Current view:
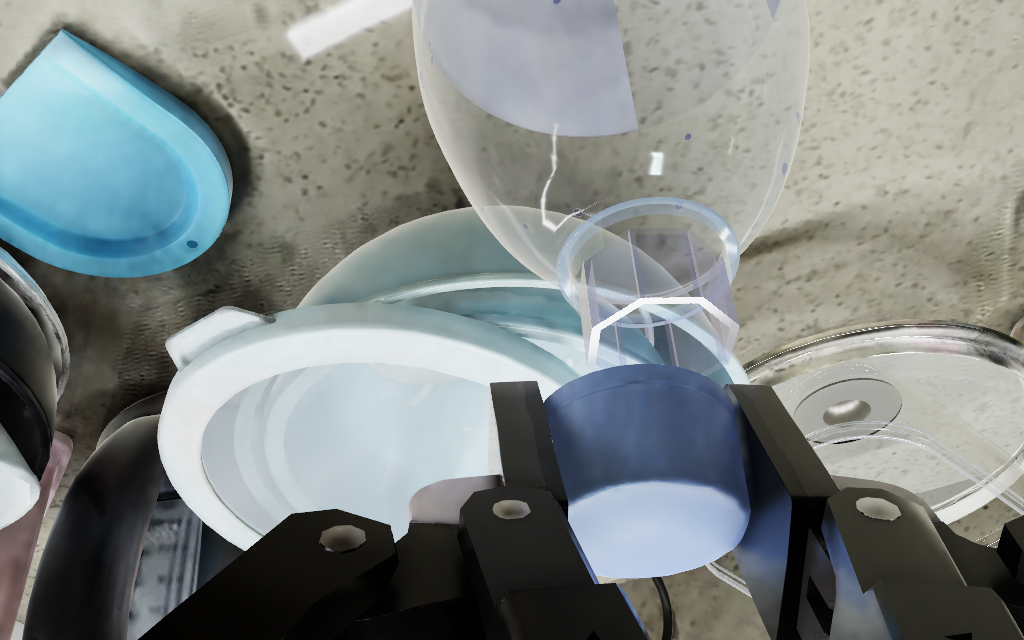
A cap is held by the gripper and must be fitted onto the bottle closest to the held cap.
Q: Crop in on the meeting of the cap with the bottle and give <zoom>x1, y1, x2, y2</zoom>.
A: <zoom>500, 250, 840, 590</zoom>
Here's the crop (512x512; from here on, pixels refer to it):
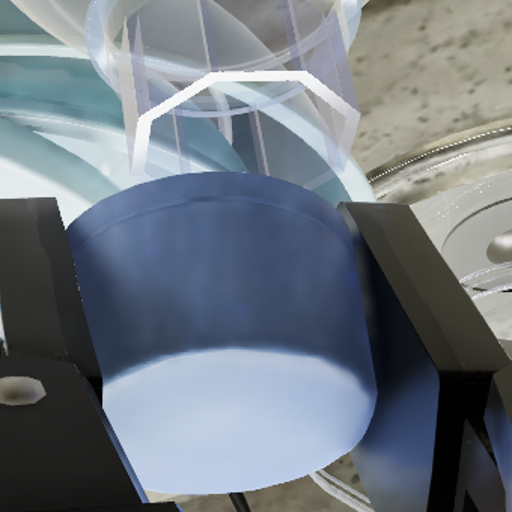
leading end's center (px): (200, 260)
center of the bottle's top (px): (243, 145)
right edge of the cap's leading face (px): (352, 241)
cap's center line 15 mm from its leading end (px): (216, 393)
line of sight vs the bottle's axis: 51°
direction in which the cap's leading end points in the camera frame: [-0.03, -0.77, 0.63]
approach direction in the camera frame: [-0.05, -0.75, 0.65]
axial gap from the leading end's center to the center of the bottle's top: 13.9 mm
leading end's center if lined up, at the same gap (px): (262, 253)
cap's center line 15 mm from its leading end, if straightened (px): (219, 391)
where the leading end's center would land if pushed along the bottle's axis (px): (184, 152)
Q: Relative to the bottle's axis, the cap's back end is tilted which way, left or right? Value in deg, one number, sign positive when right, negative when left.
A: -1
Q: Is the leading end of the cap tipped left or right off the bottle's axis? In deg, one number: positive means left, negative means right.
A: -1
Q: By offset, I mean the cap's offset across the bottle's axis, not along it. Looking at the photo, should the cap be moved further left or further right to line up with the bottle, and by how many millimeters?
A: Further right, 6.2 mm
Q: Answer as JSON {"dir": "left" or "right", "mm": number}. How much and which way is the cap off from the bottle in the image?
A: {"dir": "left", "mm": 6.2}
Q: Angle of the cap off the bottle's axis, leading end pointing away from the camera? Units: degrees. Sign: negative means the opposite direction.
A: -1
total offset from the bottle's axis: 6.2 mm
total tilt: 2°
